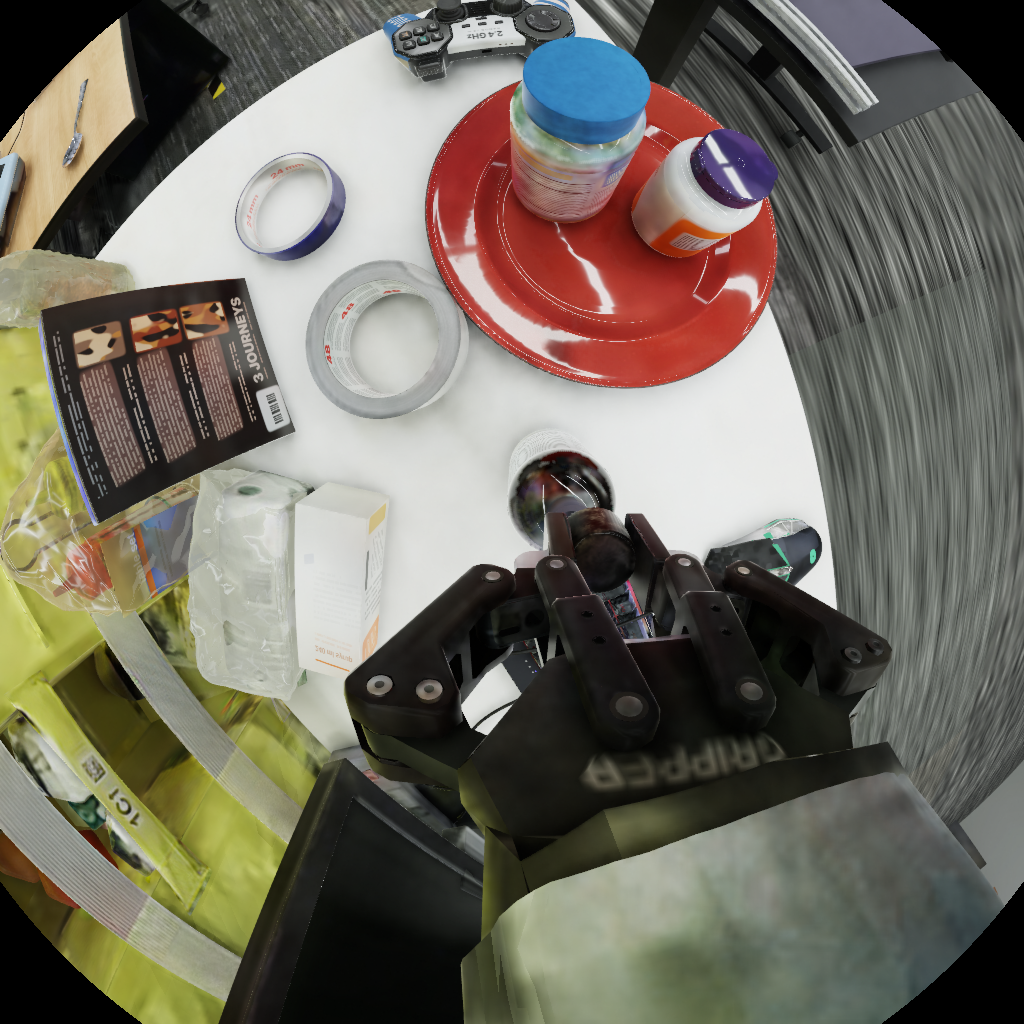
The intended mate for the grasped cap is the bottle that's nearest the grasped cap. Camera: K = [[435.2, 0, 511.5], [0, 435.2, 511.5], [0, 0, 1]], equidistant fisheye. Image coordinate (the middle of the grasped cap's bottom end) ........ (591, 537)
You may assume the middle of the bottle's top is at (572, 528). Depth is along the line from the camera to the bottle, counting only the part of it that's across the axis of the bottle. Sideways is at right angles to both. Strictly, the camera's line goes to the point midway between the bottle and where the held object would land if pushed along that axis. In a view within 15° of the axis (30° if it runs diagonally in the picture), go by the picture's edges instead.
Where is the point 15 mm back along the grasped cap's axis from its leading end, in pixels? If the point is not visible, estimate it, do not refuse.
(598, 557)

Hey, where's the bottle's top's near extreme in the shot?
(562, 506)

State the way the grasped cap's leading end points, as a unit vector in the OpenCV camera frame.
[-0.01, -0.41, 0.91]

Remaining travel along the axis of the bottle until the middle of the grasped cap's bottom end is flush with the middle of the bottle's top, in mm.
26.4 mm

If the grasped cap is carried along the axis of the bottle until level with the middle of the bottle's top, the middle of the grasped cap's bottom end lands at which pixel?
(581, 516)

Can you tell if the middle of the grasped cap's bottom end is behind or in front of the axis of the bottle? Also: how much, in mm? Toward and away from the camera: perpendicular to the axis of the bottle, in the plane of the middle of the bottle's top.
in front, 3.6 mm

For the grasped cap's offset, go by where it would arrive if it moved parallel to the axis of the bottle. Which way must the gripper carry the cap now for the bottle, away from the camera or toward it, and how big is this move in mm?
Away from the camera, 3.6 mm.

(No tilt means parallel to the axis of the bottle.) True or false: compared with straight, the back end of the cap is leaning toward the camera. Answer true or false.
false

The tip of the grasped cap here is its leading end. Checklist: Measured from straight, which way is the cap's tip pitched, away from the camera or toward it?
The tip is pitched 6° toward the camera.
